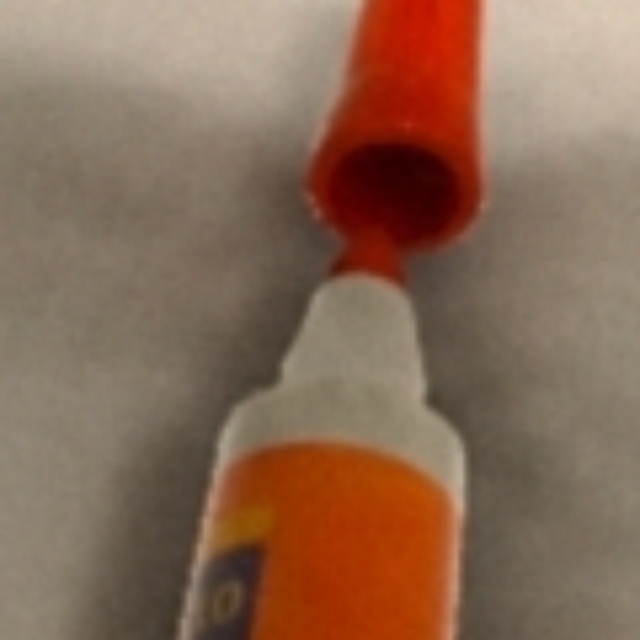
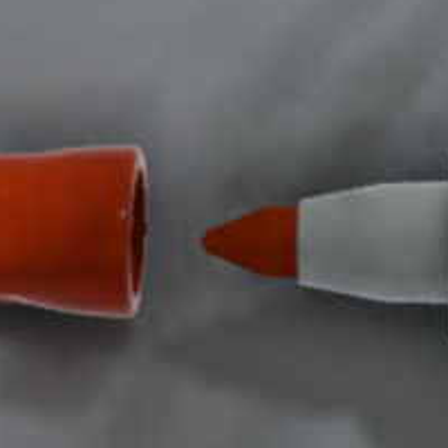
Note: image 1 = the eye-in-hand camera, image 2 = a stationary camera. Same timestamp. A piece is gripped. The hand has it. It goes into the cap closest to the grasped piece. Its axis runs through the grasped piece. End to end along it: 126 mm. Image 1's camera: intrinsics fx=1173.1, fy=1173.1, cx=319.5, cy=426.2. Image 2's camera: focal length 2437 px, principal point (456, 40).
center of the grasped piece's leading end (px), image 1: (374, 228)
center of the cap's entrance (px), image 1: (394, 195)
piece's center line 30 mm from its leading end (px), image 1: (329, 556)
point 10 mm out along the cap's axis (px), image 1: (380, 285)
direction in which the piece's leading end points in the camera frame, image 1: [0.12, -0.80, 0.59]
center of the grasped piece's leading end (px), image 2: (199, 241)
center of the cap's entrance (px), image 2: (137, 231)
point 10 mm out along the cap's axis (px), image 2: (253, 235)
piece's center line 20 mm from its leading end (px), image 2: (433, 242)
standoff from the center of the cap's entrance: 5.5 mm
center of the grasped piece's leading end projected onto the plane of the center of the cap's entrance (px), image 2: (135, 239)
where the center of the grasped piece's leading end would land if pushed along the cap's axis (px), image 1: (382, 179)
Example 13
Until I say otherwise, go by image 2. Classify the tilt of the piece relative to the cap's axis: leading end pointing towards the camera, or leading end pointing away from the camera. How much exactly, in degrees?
away, 1.3°
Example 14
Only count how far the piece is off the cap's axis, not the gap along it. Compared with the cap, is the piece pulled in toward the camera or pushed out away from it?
Pulled in
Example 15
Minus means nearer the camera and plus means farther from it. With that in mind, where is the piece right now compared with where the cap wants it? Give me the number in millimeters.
-1.8 mm
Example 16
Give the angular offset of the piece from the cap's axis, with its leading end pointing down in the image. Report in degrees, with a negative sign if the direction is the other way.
1.4
